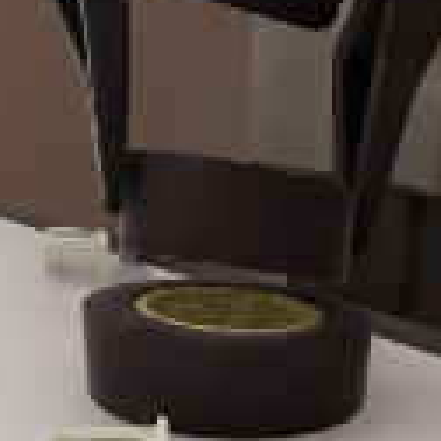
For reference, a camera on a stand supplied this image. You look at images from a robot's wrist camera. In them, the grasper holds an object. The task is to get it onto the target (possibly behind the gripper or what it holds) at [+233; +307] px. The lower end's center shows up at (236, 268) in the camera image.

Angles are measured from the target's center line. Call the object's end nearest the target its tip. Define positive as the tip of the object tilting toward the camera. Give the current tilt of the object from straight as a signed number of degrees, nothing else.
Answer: 10
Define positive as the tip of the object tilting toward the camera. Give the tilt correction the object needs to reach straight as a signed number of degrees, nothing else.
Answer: -10
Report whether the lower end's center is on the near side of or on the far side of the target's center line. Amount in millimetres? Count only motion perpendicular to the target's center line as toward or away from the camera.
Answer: Unclear from this view: somewhere between 1.0 mm to the near side and 14.0 mm to the far side. I'd look again from closer, or from another side.
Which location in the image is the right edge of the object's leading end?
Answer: (344, 285)
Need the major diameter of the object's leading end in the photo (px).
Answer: 229 px
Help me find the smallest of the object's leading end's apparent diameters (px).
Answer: 1 px
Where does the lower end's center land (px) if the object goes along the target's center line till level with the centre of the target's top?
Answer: (236, 303)
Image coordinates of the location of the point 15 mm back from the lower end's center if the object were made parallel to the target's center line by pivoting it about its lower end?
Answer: (237, 196)
